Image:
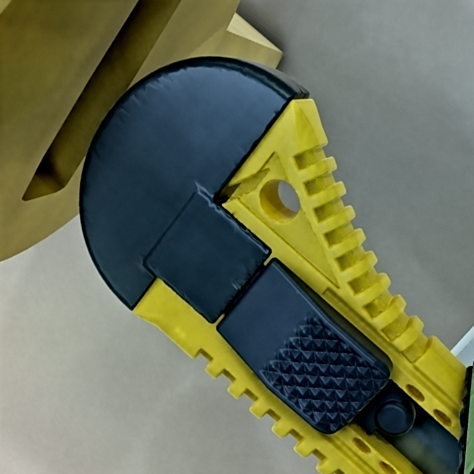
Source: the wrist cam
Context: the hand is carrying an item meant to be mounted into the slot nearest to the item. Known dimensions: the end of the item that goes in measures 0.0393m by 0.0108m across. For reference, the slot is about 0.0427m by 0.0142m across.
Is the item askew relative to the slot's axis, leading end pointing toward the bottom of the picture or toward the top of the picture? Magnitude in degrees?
1 degree up
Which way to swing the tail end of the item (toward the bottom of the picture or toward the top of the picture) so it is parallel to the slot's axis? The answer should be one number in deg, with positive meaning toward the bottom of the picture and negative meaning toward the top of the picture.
-1
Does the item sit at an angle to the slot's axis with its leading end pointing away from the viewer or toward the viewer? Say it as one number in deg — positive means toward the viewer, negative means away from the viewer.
-1
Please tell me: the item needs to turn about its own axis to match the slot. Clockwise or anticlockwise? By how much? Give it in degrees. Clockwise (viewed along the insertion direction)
1 degree anticlockwise
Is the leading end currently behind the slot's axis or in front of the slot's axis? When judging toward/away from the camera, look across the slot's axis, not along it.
In front
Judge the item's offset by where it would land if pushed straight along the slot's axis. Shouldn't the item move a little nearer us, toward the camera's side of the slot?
No
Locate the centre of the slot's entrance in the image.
(106, 88)
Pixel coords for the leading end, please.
(116, 116)
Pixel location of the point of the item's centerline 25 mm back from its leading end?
(250, 235)
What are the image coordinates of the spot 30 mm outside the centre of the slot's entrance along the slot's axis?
(259, 217)
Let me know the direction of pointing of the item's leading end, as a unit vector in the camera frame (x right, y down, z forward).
[-0.75, -0.66, 0.00]
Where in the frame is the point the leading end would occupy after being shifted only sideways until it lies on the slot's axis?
(141, 117)
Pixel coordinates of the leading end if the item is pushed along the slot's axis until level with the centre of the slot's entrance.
(79, 85)
